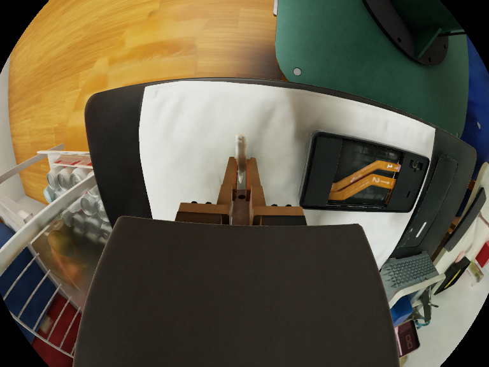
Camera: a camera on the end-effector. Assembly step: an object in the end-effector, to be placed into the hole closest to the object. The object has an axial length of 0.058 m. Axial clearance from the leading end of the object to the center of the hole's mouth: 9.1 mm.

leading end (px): (240,183)
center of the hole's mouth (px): (241,196)
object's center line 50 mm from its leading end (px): (241,142)
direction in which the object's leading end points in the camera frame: [-0.02, 0.56, 0.83]
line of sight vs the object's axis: 34 degrees
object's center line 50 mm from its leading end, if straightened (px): (232,138)
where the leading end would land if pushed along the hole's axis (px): (241,189)
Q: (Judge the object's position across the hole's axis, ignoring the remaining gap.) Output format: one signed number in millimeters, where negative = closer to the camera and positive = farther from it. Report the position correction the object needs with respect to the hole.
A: -9.1
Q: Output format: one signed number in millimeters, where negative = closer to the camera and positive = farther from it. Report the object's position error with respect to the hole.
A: 9.1
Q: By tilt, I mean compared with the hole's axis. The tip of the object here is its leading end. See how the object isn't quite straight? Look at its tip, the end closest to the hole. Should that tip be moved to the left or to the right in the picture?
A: Right
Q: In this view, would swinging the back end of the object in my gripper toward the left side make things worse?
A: No
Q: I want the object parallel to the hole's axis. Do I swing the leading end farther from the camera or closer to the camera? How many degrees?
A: closer, 7 degrees
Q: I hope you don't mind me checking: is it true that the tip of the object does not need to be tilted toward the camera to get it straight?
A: No
